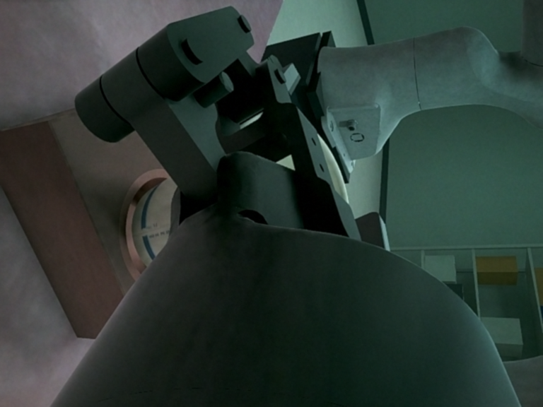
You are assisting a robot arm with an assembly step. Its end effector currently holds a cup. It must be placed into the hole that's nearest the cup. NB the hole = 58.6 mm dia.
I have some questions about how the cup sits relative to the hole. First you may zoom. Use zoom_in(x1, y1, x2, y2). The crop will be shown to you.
zoom_in(50, 130, 260, 340)
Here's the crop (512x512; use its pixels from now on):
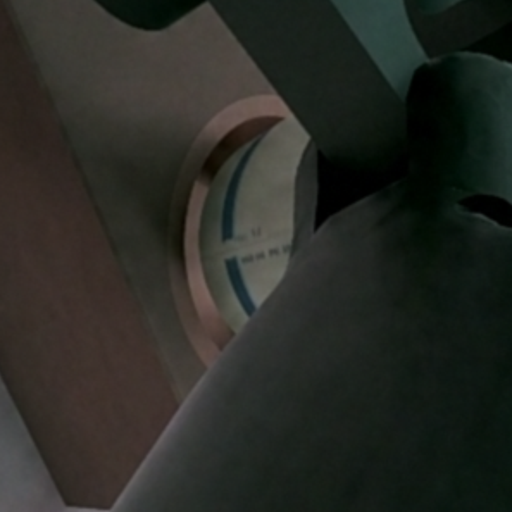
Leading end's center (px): [310, 246]
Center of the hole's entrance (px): [281, 245]
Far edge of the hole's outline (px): [358, 241]
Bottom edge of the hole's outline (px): [286, 377]
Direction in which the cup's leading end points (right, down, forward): [-0.71, 0.19, 0.68]
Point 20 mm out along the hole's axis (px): [355, 241]
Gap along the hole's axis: 11.0 mm
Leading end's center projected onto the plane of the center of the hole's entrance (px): [269, 248]
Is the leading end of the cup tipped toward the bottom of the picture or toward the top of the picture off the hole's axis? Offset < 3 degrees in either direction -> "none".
Down
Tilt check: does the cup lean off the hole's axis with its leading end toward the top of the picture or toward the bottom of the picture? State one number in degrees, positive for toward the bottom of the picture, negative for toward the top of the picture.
7
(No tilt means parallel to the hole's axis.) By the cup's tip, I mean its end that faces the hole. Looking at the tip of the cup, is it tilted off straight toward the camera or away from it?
Away
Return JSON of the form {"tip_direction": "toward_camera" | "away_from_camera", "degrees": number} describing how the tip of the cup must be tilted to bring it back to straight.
{"tip_direction": "toward_camera", "degrees": 19}
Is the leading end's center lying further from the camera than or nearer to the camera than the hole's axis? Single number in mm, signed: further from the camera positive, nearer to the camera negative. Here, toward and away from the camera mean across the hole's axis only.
-4.1
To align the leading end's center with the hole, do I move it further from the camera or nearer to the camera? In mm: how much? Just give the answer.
Further, 4.1 mm
